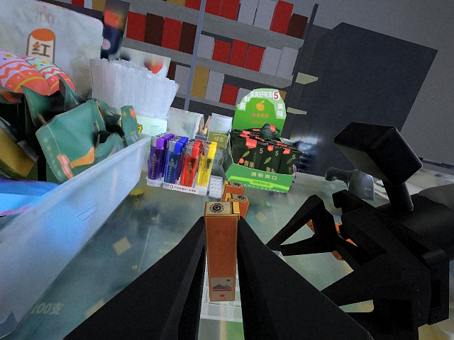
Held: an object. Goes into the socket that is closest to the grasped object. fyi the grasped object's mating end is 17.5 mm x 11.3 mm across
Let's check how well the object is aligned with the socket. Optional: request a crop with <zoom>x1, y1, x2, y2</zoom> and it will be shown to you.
<zoom>170, 200, 290, 320</zoom>
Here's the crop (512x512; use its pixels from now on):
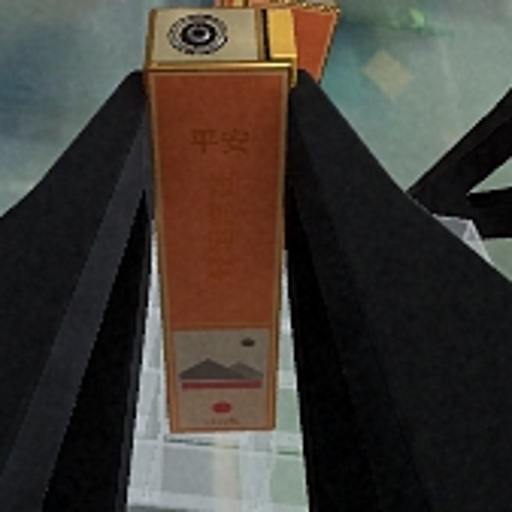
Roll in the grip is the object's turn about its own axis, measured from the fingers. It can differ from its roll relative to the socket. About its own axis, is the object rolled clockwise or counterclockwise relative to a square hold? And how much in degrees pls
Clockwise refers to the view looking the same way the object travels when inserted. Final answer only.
0.6° counterclockwise
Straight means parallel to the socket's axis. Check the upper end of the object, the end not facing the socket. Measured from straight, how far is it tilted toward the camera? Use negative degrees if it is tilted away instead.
16.7°
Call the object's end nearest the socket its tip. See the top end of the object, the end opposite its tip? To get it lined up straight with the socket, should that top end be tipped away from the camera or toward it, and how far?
Away from the camera, 16.7 degrees.
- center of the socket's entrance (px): [217, 411]
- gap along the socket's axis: 5.2 mm
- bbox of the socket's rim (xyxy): [163, 372, 272, 452]
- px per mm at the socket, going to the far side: 5.0
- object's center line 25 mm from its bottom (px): [221, 310]
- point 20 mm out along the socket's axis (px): [242, 320]
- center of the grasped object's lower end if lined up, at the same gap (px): [223, 388]
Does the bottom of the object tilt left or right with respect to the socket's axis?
right
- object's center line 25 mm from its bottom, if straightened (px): [255, 280]
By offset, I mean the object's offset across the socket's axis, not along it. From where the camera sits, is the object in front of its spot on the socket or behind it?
in front
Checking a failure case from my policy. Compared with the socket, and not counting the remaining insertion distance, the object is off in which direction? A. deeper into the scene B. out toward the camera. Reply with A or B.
B
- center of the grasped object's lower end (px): [222, 398]
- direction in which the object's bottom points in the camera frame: [-0.01, 0.86, 0.51]
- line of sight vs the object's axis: 27.7°
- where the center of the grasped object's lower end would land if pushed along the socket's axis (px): [215, 421]
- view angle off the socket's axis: 42.5°
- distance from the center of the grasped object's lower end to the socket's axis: 2.1 mm
